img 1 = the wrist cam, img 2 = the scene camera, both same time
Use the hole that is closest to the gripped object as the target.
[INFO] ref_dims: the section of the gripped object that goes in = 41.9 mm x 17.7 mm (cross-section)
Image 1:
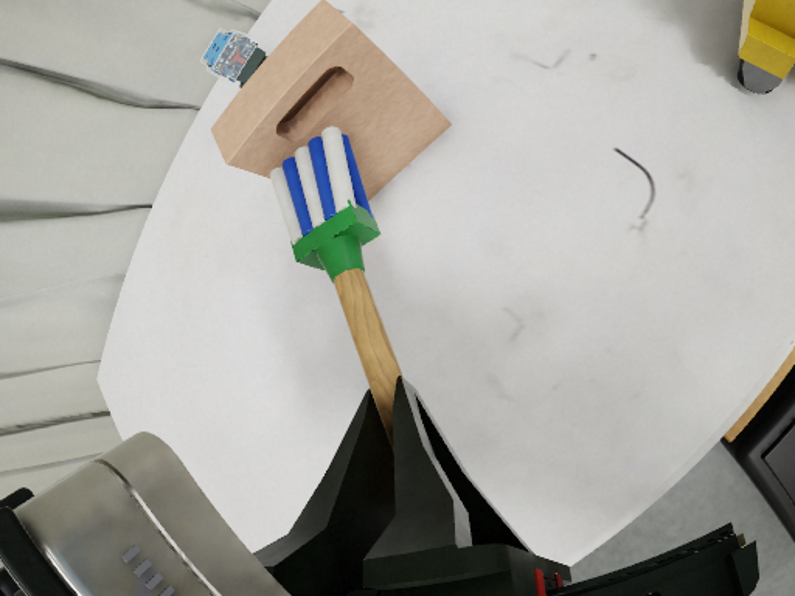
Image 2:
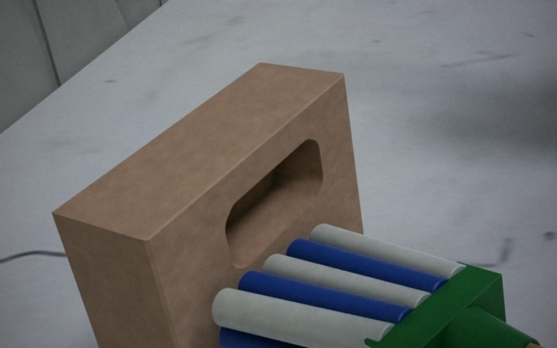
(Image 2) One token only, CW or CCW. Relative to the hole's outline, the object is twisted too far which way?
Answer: CW
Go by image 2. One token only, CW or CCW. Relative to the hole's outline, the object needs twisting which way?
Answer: CCW
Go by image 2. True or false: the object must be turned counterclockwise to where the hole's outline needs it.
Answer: True
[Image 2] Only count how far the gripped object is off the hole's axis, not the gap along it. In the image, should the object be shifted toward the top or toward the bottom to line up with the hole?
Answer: Toward the top
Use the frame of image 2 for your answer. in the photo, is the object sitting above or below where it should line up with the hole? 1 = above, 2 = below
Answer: 2
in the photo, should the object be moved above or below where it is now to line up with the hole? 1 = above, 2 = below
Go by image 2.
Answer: 1
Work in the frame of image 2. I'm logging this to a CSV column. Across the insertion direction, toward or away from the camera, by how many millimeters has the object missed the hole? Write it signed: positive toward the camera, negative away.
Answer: 8.8
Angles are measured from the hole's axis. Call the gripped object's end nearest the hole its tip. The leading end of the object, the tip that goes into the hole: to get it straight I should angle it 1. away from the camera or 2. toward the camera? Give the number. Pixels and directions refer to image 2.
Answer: 2
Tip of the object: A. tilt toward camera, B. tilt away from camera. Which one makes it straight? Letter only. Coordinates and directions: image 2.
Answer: A
